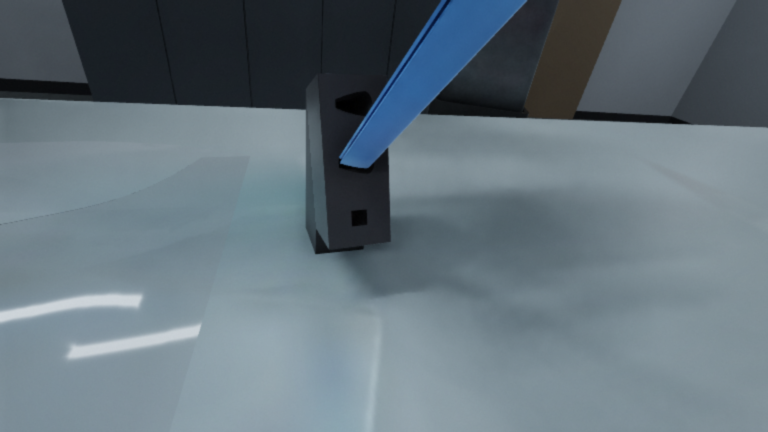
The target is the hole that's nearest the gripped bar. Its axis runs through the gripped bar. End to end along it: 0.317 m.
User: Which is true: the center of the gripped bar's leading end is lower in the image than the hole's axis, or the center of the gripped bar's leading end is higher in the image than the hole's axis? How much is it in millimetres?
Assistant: 1.6 mm higher

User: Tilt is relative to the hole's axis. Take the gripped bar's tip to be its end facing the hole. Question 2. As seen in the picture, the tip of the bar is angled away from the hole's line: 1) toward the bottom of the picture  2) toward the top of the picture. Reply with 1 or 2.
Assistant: 1

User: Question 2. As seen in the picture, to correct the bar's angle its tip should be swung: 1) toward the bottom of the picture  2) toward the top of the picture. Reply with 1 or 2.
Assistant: 2

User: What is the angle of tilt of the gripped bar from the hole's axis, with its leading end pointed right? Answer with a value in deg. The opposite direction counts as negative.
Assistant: -3

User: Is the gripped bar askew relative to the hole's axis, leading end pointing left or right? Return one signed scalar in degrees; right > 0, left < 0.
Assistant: -3
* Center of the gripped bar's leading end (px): (355, 159)
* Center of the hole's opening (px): (356, 162)
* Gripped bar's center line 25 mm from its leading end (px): (376, 133)
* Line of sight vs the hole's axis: 14°
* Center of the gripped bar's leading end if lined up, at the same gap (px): (361, 163)
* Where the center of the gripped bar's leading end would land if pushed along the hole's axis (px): (351, 158)
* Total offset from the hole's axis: 2.7 mm
